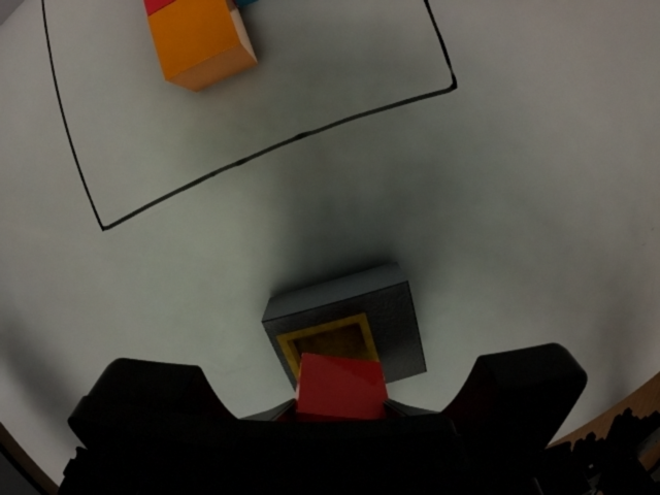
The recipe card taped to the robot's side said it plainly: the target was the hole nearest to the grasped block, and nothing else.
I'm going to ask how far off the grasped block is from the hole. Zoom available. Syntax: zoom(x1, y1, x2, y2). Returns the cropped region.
zoom(240, 280, 430, 470)
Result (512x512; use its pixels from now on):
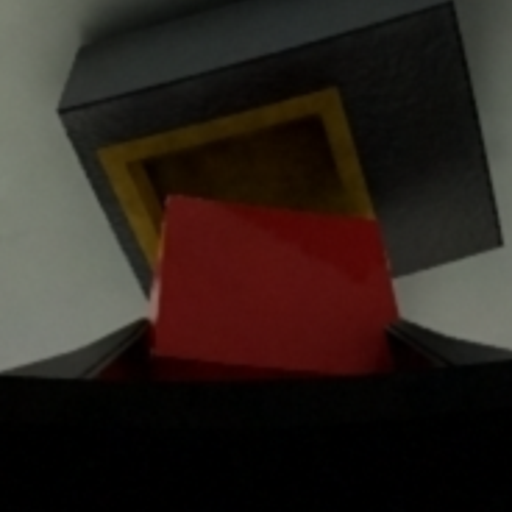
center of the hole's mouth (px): (250, 216)
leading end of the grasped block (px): (254, 283)
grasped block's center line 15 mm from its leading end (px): (257, 337)
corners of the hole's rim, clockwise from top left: (124, 162), (319, 111), (366, 260), (189, 303)
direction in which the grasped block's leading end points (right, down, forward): [-0.02, -0.33, 0.94]
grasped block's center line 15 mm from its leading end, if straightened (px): (256, 335)
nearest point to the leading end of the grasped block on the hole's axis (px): (252, 276)
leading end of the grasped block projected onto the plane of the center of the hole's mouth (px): (252, 222)
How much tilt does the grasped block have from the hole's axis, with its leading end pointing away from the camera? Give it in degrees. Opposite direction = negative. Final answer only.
-2
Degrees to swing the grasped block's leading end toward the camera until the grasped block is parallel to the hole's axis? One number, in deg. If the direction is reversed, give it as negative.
-2
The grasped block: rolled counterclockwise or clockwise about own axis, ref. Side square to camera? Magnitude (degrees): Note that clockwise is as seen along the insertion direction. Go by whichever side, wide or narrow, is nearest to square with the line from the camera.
clockwise, 12 deg
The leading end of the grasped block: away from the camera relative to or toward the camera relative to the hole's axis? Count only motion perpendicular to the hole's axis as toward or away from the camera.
away
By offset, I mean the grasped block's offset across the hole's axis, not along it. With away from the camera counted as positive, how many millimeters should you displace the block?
-1.9 mm
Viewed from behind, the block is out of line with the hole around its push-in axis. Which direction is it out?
Clockwise
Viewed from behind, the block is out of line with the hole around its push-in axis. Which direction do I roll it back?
Counterclockwise
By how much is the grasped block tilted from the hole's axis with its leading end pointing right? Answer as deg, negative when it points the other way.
0
